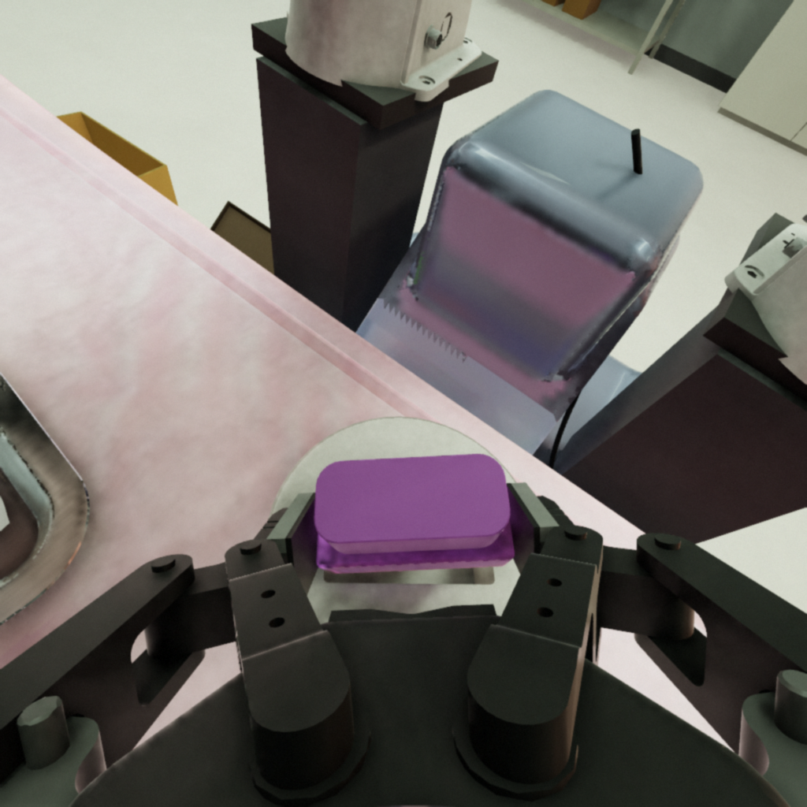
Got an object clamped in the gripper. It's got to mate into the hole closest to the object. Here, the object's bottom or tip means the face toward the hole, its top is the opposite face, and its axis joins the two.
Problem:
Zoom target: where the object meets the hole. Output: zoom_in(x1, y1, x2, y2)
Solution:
zoom_in(200, 320, 570, 690)
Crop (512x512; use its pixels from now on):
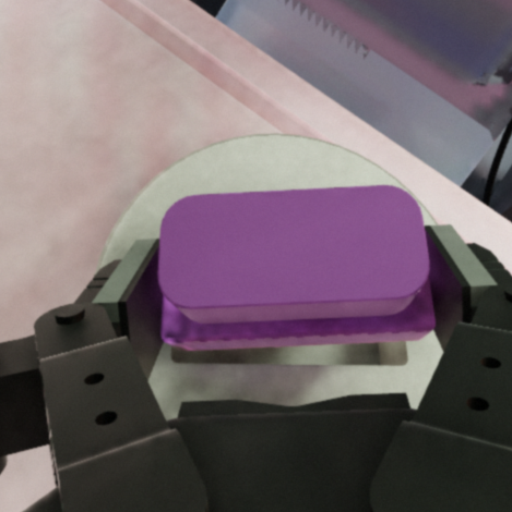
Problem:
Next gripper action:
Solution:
Swing the object's top 13° right and 4° toward the top of the picture, pivoting on its bottom. Shift the object 1 mm right and 2 mm toward the bottom of the picture. Then push it straight in.
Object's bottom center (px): (296,283)
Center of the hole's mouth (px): (291,302)
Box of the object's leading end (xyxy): [175, 219, 425, 351]
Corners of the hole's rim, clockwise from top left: (179,240), (394,250), (408,365), (170,363)
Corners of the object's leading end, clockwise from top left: (180,231), (408,219), (425,340), (175,351)
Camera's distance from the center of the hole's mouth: 17.6 cm
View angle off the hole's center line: 18°
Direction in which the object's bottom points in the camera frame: [0.05, 0.46, 0.89]
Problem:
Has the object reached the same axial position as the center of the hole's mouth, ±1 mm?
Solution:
No
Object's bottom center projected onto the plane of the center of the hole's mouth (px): (288,294)
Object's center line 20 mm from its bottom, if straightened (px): (313,259)
